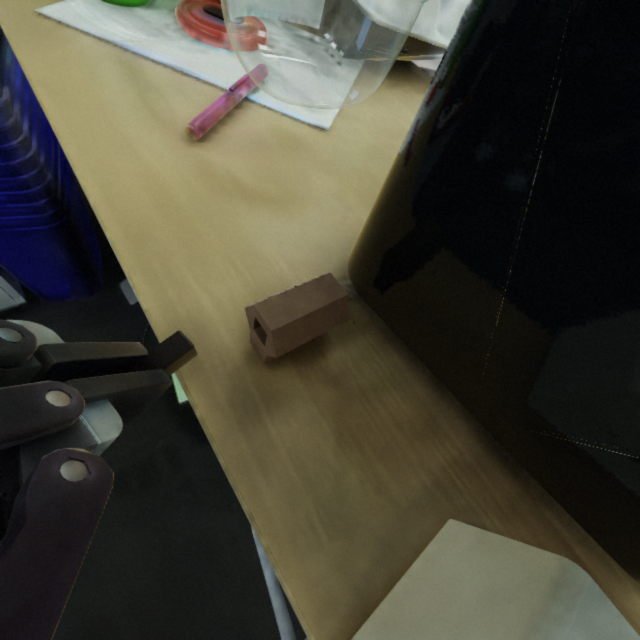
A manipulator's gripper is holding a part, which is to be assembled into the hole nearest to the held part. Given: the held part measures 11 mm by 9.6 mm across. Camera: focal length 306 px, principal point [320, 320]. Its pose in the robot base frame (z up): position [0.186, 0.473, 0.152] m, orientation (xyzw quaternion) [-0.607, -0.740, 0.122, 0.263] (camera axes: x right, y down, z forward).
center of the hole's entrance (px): [259, 331]
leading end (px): [189, 341]
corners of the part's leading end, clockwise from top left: [179, 328], [195, 345], [199, 354], [184, 338]
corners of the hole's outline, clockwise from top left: [254, 316], [267, 334], [264, 346], [253, 329]
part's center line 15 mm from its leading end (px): [156, 366]
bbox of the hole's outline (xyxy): [253, 316, 267, 346]
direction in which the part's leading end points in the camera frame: [0.68, -0.60, 0.42]
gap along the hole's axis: 30 mm
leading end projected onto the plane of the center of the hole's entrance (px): [254, 313]
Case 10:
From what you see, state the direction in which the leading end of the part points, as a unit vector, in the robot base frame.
[-0.81, 0.57, 0.11]
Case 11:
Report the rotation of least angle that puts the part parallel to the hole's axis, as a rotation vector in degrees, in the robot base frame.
[-5, -4, -12]
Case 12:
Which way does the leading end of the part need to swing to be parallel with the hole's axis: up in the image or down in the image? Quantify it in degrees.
down, 14°
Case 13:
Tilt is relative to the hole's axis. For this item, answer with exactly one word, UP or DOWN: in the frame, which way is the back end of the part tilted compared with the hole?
DOWN
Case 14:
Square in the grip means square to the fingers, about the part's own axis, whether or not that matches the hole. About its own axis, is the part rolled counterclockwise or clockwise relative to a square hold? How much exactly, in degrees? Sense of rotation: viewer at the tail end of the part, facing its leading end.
0°
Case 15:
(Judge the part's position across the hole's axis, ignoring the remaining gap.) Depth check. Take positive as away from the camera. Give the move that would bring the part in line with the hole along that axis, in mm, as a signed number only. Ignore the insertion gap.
+4
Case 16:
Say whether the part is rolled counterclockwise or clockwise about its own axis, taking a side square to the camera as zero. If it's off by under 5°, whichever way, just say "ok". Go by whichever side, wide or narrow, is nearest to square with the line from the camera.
counterclockwise
